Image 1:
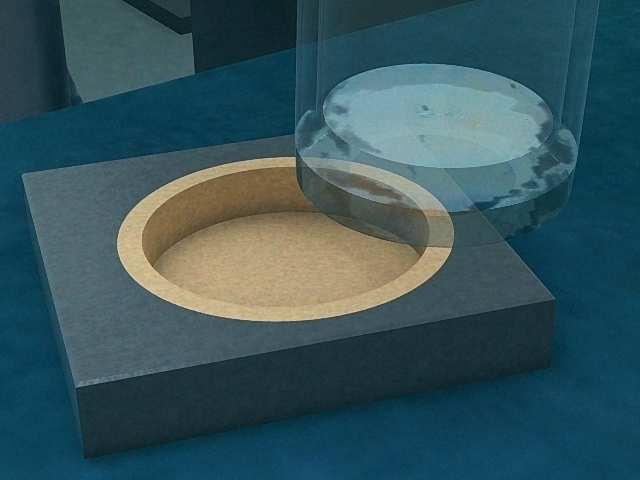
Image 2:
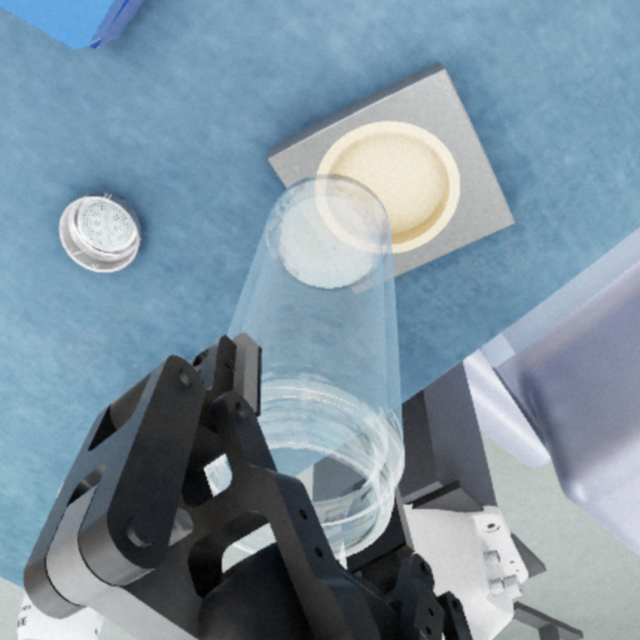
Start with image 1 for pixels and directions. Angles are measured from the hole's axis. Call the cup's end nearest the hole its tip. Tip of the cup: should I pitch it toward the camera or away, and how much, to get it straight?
Toward, 3°
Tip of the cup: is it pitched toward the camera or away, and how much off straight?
Away, 3°
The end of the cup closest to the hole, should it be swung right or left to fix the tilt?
It should be swung right.
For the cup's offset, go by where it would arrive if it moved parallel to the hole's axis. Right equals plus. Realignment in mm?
-35.1 mm
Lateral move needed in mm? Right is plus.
-35.1 mm
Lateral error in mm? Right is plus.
35.1 mm
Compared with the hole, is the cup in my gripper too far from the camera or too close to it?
It's too far from the camera.
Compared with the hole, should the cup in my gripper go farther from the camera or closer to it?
It should go closer to the camera.
